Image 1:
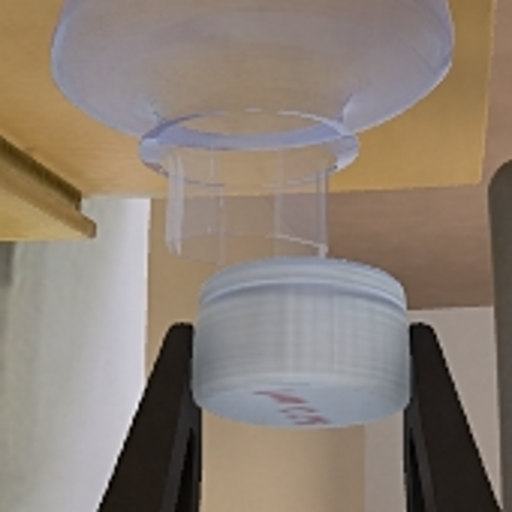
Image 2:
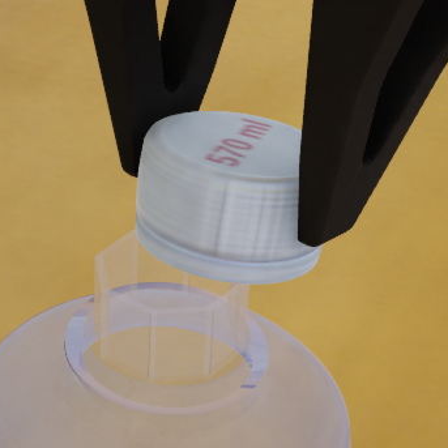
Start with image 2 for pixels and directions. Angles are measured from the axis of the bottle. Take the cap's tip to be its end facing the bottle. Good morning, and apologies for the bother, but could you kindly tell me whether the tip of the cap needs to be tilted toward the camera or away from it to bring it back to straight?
Away

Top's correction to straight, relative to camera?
10° toward the camera.

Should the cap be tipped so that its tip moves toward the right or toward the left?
Its tip should move toward the right.

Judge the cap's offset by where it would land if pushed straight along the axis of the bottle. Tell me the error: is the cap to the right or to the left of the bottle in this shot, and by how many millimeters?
To the right, 9.3 millimeters

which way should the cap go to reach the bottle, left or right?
left

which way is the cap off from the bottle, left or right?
right

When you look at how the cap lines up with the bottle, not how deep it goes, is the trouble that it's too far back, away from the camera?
No

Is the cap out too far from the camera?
No

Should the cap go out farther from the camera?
Yes
